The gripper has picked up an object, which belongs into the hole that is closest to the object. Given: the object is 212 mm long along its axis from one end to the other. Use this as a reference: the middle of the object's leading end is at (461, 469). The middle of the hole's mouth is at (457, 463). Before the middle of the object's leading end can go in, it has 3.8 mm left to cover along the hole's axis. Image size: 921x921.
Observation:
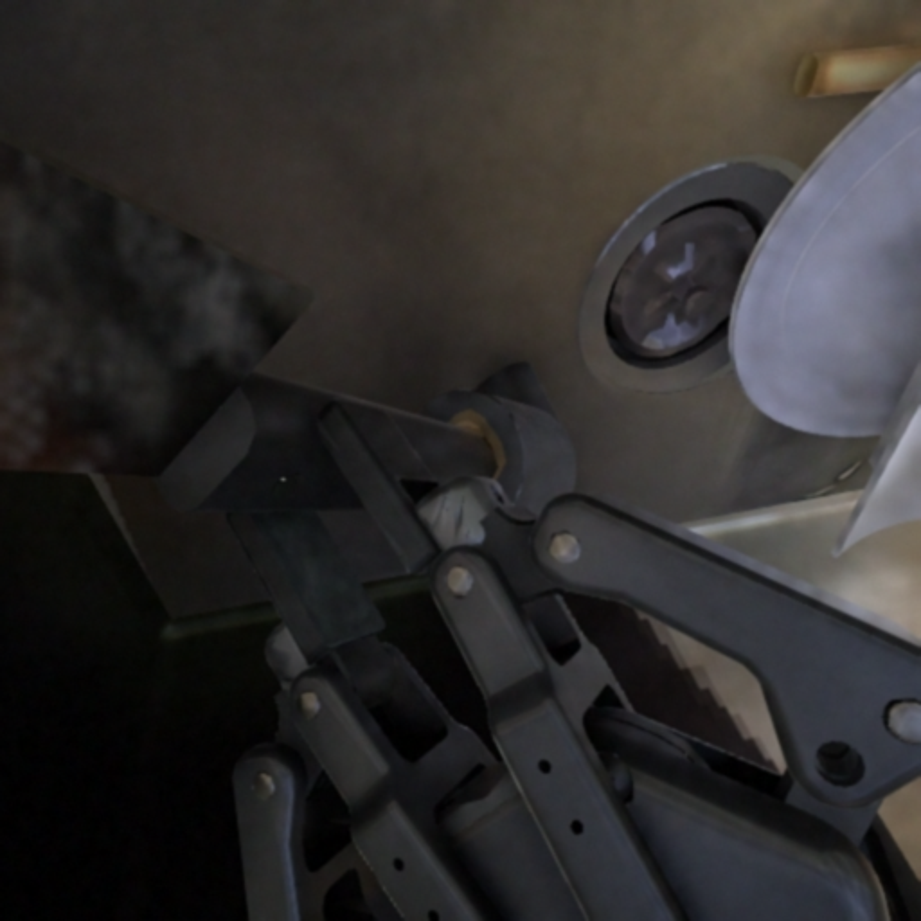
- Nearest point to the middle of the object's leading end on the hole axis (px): (451, 463)
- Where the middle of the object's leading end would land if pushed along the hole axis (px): (467, 469)
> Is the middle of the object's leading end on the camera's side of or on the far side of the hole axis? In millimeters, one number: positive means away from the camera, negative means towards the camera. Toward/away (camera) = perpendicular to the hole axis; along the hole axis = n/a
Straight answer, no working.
-4.3
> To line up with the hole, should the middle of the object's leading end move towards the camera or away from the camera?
Away
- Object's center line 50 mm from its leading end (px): (386, 461)
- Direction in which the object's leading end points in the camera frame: [0.41, 0.06, 0.91]
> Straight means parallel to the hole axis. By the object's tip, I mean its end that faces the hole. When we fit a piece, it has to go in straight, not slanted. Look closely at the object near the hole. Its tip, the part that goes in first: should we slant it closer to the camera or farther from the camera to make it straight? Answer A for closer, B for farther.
A
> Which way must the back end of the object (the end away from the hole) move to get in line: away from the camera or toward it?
Away from the camera
